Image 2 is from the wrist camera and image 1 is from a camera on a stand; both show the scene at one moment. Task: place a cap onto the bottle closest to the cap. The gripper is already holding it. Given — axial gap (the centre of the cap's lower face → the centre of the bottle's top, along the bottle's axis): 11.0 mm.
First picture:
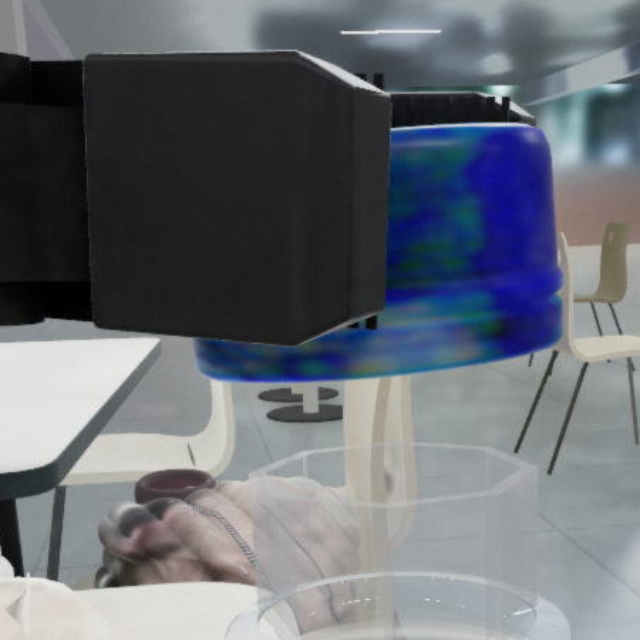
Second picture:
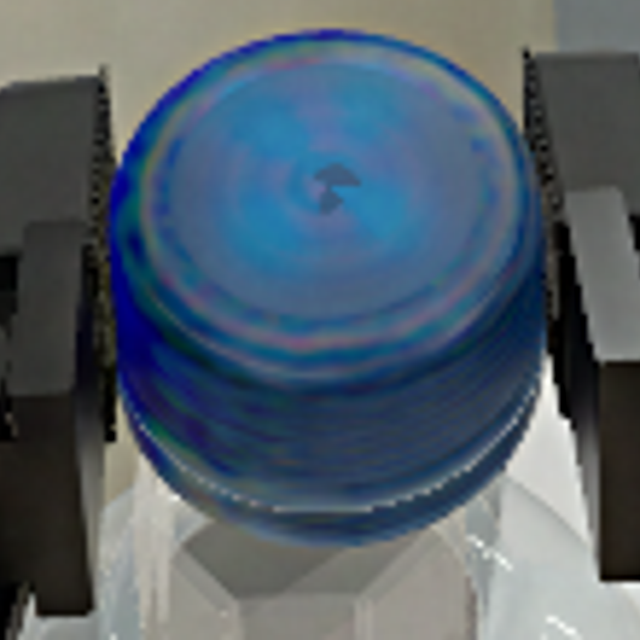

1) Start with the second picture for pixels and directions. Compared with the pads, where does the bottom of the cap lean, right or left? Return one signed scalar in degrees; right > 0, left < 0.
0
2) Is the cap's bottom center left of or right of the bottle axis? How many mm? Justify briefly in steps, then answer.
Bottom at (330, 349), bottle at (299, 460)
Gap along the axis ≈ 11.0 mm
Pushed straight on, it lands at (336, 455)
Its miss has a component of 36.8 px right
Scale that way ≈ 13.32 px/mm
Offset = 36.8 / 13.32 = 2.8 mm
So: right, 2.8 mm
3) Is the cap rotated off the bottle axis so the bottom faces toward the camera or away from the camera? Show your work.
Bottom at (330, 349)
10 mm back along its center line: (327, 254)
If it were straight, that would be at (325, 248)
The difference has a component of 6.3 px toward the camera
At about 11.17 px/mm, that's 6.3 / 11.17 = 0.6 mm
Its top leans asin(0.6 / 10) = 3° that way, so its bottom points away from the camera
So: away
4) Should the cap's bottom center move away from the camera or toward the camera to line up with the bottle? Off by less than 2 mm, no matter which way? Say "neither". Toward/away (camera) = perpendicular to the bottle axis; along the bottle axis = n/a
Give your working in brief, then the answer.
The second picture: bottom at (330, 349), bottle at (299, 460)
The first picture: bottom at (379, 353), bottle at (392, 470)
Let g be the gap along the axis, d the offset away from the second picture's camera, and s the offset to the right in the second picture
s ≈ 2.8 mm
In the second picture it looks 7.0 mm out along the axis: 0.63 g + 0.78 d - 0.01 s = 7.0
In the first picture it looks 10.1 mm out along the axis: 0.97 g - 0.08 d - 0.21 s = 10.1
Solving: g = 11.0 mm, d = 0.1 mm
So: neither
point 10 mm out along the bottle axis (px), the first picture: (389, 360)
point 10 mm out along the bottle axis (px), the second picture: (293, 364)
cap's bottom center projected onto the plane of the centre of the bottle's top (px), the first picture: (383, 477)
